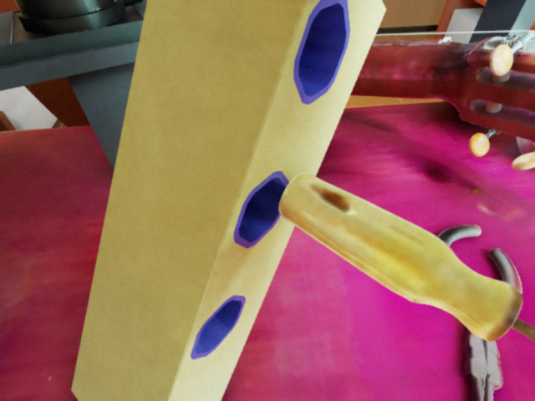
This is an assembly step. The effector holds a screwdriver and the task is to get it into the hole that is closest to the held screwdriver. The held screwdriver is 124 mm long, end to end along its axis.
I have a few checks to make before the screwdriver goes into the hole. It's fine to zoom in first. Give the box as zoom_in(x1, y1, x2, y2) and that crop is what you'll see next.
zoom_in(200, 10, 520, 330)
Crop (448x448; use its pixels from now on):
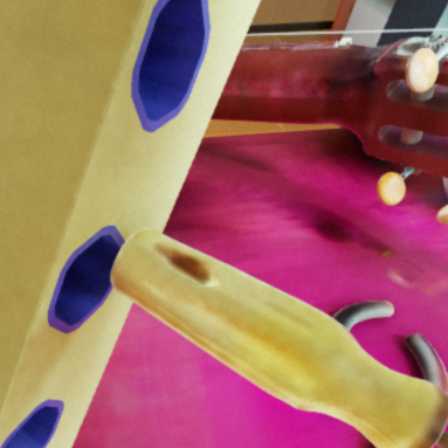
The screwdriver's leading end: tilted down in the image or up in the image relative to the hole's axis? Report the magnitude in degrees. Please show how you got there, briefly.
Leading end at [129, 257]
50 mm back along its center line: [334, 376]
If it were straight, that would be at [339, 371]
The difference has a component of 6.7 px down in the image
At about 5.12 px/mm, that's 6.7 / 5.12 = 1.3 mm
Its back end leans asin(1.3 / 50) = 1° that way, so its leading end points up in the image
Answer: 1 deg up
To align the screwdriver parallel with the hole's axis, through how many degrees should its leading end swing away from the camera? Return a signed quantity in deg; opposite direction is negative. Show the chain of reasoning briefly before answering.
If it were straight, the screwdriver would be seen about 67° from end-on
It's seen about 69° from end-on
Its back end leans 69 - 67 = 2° farther from the camera, so its leading end points closer to the camera
Answer: 2
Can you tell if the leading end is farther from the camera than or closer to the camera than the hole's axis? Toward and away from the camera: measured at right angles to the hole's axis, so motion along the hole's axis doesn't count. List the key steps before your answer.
Leading end at [129, 257], hole at [89, 281]
Gap along the axis ≈ 5.0 mm
Pushed straight in, it lands at [112, 248]
Its miss has a component of 3.6 px farther from the camera
Scale that way ≈ 1.73 px/mm
Offset = 3.6 / 1.73 = 2.1 mm
Answer: farther
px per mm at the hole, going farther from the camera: 1.8
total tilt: 2 deg
